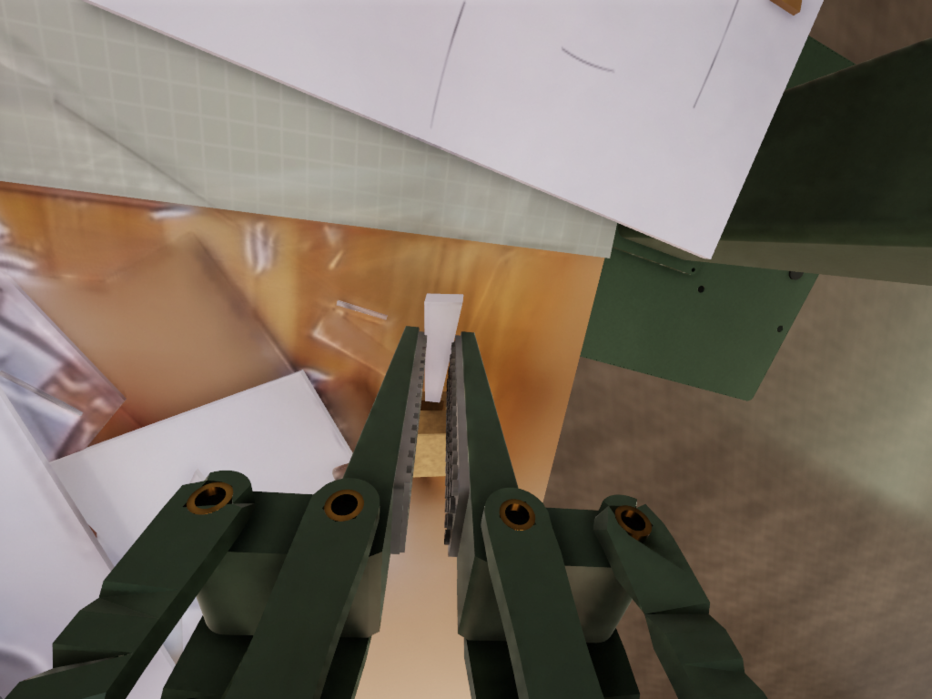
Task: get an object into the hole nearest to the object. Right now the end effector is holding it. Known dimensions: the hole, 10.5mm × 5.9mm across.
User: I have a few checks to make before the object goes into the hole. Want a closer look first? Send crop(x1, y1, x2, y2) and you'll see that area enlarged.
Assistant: crop(390, 350, 500, 460)
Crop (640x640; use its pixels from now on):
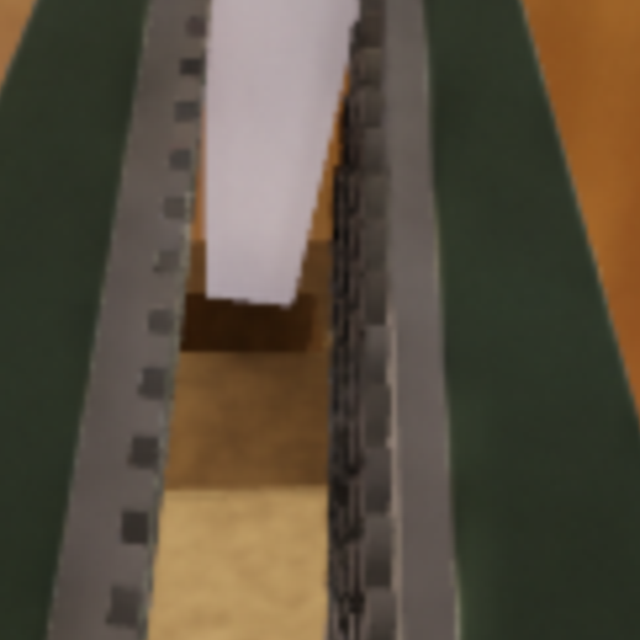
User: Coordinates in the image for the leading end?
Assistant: (252, 281)
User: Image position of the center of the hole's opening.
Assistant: (249, 323)
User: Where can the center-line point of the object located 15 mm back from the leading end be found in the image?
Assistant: (265, 153)
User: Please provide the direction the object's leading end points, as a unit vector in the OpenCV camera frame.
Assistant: [-0.12, 0.66, 0.74]
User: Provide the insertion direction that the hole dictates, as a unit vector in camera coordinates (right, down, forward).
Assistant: [-0.13, 0.78, 0.61]
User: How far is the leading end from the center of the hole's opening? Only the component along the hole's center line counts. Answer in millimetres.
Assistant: 4.7 mm
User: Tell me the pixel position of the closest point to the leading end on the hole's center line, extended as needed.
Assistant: (254, 277)
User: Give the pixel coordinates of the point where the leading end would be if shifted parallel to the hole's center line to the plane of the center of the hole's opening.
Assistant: (247, 326)
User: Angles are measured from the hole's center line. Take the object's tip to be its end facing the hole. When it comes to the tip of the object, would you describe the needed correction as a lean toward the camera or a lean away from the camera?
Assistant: Toward
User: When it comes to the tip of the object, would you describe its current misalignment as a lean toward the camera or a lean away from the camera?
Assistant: Away
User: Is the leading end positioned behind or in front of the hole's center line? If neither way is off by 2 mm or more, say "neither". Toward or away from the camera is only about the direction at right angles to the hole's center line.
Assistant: neither
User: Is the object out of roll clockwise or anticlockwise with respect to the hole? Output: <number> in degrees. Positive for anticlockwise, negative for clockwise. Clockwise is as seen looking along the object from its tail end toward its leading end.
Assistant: -11.7
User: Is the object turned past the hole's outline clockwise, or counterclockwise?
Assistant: clockwise
